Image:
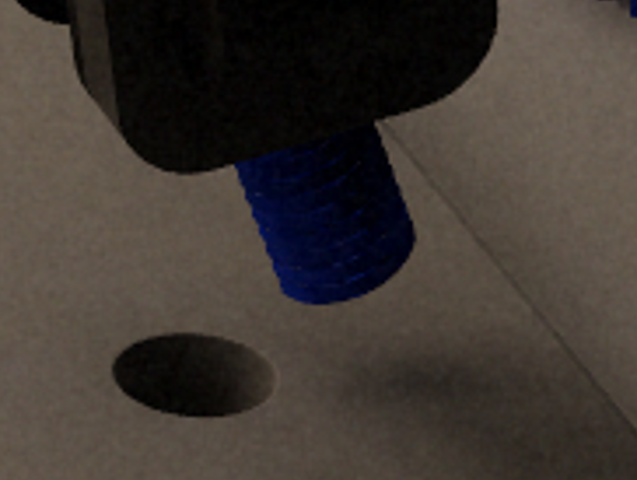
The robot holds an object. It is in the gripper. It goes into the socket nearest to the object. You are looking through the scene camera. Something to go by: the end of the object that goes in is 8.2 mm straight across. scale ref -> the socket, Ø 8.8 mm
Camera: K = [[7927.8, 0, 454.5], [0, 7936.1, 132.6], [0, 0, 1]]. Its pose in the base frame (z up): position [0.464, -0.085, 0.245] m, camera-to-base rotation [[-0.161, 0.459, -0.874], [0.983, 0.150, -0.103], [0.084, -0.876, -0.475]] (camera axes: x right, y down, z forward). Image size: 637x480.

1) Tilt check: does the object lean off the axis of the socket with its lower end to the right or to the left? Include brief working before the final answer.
Lower end at x=347, y=258
10 mm back along its center line: x=295, y=119
If it were straight, that would be at x=361, y=102
The difference has a component of 64.9 px to the left
At about 18.03 px/mm, that's 64.9 / 18.03 = 3.6 mm
Its upper end leans asin(3.6 / 10) = 21° that way, so its lower end points to the right
=> right
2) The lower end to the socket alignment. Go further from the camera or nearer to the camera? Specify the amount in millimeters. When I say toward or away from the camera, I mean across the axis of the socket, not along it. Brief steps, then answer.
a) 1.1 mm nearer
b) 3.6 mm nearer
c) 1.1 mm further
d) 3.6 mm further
Lower end at x=347, y=258, socket at x=195, y=373
Gap along the axis ≈ 6.1 mm
Pushed straight in, it lands at x=339, y=353
Its miss has a component of 31.9 px further from the camera
Scale that way ≈ 8.94 px/mm
Offset = 31.9 / 8.94 = 3.6 mm
=> b
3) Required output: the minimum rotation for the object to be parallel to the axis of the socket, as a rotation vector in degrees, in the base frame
[-20, -10, 0]
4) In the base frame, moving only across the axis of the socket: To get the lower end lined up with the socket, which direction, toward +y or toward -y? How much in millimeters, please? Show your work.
Move to the right ≈ -8.0 mm, along [-0.14, 0.99, 0.00]
Move further from the camera ≈ -3.6 mm, along [-0.99, -0.14, 0.00]
y: -8.0 × 0.99 + -3.6 × -0.14 = -7.4 mm
=> 7.4 mm -y
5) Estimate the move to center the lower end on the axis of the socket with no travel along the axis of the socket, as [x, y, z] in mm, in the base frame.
[4.7, -7.4, 0.0]
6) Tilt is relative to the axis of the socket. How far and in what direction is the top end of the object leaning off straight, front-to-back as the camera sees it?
8° toward the camera
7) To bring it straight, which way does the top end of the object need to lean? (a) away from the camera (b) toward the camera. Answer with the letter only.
a
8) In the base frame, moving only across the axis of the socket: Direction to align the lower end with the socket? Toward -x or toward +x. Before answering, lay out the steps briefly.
Move to the right ≈ -8.0 mm, along [-0.14, 0.99, 0.00]
Move further from the camera ≈ -3.6 mm, along [-0.99, -0.14, 0.00]
x: -8.0 × -0.14 + -3.6 × -0.99 = 4.7 mm
=> +x
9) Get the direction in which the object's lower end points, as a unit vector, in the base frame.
[-0.18, 0.34, -0.92]
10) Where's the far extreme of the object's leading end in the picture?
x=347, y=215
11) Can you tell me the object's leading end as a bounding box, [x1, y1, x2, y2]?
[278, 212, 417, 306]
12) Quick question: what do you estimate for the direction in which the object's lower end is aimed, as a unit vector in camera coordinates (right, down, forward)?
[0.28, 0.78, 0.56]
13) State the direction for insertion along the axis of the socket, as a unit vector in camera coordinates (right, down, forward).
[-0.08, 0.88, 0.48]
